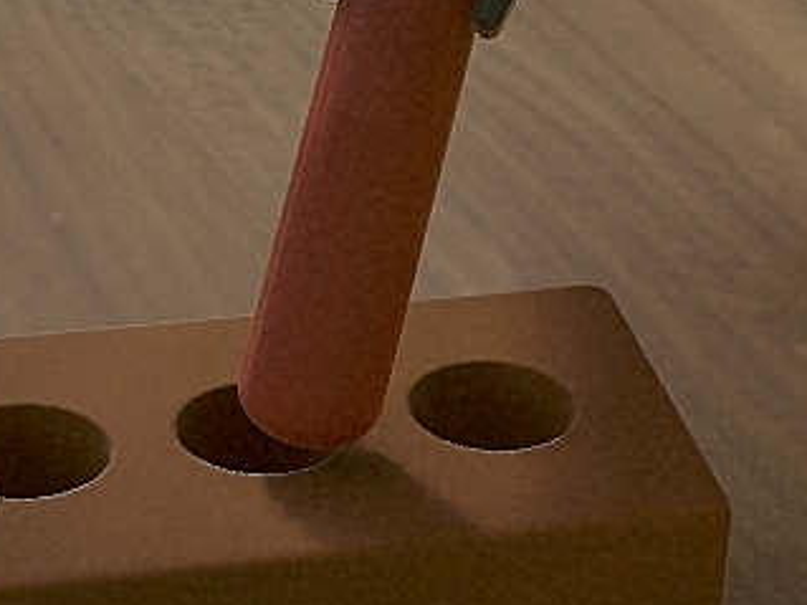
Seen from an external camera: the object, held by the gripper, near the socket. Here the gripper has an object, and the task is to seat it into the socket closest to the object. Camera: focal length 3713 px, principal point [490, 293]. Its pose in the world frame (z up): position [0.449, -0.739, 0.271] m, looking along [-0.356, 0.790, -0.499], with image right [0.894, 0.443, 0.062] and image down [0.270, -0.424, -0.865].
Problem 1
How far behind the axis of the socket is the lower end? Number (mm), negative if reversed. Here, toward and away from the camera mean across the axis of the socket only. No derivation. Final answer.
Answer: -5.6
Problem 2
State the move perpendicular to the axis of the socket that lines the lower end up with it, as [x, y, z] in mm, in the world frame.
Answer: [-6.5, 2.9, 0.0]
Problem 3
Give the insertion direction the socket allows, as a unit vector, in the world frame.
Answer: [0.00, 0.00, -1.00]
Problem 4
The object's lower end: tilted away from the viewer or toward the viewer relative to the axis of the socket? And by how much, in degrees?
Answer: Away, 1°
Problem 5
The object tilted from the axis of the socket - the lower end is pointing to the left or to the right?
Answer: Left
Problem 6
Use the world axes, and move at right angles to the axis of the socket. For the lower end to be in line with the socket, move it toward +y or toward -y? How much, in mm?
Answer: +y, 2.9 mm
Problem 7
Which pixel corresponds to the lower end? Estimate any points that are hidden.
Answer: [300, 430]
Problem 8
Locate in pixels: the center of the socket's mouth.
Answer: [262, 427]
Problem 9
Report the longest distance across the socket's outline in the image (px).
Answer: 170 px
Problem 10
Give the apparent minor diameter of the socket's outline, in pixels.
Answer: 90 px
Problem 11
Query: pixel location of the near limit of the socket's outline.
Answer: [260, 474]
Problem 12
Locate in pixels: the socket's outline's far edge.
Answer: [264, 382]
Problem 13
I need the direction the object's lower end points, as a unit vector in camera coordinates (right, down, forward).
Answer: [-0.24, 0.83, 0.50]
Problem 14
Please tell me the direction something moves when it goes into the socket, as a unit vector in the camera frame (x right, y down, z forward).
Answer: [-0.06, 0.86, 0.50]
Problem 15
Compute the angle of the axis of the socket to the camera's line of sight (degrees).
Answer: 58°
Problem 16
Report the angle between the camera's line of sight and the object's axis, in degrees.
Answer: 57°
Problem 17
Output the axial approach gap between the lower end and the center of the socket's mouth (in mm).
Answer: 3.4 mm
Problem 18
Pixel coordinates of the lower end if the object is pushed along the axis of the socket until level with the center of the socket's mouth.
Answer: [299, 455]
